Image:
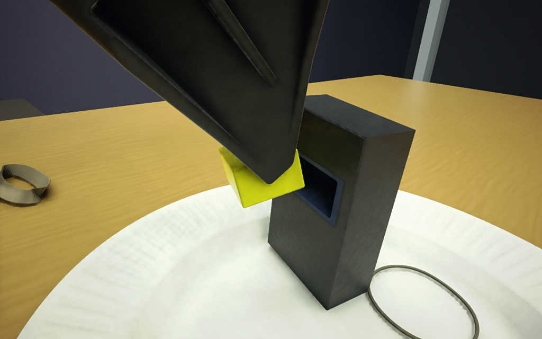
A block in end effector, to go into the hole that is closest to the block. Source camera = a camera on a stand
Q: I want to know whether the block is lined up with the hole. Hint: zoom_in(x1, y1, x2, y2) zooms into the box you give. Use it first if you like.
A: zoom_in(160, 90, 360, 290)
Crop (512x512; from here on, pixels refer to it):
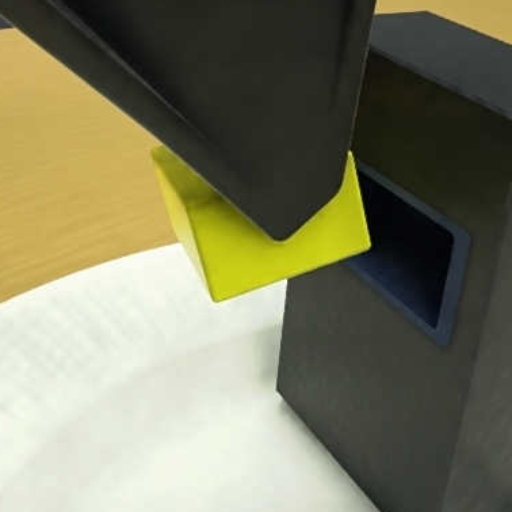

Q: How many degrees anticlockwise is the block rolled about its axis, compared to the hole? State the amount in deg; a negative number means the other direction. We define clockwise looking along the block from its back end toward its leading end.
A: 10

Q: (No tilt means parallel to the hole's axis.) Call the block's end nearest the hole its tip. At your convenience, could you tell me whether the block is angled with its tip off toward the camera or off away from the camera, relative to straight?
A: Toward

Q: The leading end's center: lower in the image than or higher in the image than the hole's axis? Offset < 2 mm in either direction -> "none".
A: higher

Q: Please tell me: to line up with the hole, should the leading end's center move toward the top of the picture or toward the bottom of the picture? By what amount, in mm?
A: 12.1 mm down

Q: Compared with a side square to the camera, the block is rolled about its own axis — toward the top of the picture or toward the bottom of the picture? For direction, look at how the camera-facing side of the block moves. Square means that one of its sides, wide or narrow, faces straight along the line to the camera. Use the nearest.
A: down

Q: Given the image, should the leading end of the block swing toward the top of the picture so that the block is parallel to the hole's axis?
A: no
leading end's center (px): (326, 171)
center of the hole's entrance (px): (382, 236)
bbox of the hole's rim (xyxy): [324, 153, 455, 330]
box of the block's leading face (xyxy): [286, 104, 373, 250]
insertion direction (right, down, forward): [0.86, -0.16, 0.49]
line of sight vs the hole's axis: 55°
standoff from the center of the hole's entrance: 8.0 mm
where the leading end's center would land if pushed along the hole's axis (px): (367, 164)
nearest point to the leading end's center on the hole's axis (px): (342, 245)
